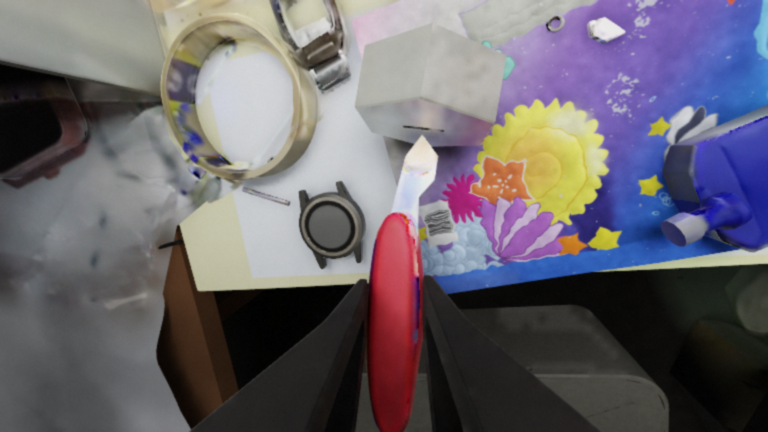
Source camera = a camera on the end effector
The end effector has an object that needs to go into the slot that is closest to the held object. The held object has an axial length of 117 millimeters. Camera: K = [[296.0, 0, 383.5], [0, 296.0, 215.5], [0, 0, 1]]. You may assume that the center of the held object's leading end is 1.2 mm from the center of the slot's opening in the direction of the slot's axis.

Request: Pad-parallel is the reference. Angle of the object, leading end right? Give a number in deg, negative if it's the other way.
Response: +5
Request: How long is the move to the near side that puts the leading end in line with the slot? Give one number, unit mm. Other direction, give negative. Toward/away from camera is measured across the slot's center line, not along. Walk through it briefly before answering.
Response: Leading end at (422, 134), slot at (423, 128)
Gap along the axis ≈ 1.2 mm
Pushed straight in, it lands at (423, 131)
Its miss has a component of 3.4 px to the far side
Scale that way ≈ 0.8 px/mm
Offset = 3.4 / 0.8 = 4.2 mm
Answer: +4.2
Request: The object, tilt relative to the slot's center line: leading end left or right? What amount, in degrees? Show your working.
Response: Leading end at (422, 134)
50 mm back along its center line: (410, 261)
If it were straight, that would be at (401, 260)
The difference has a component of 9.6 px right
At about 2.56 px/mm, that's 9.6 / 2.56 = 3.8 mm
Its rear end leans asin(3.8 / 50) = 4° that way, so its leading end points left
Answer: 4° left
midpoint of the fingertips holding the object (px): (394, 290)
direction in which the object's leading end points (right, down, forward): [0.09, -1.00, -0.01]
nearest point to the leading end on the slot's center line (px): (422, 131)
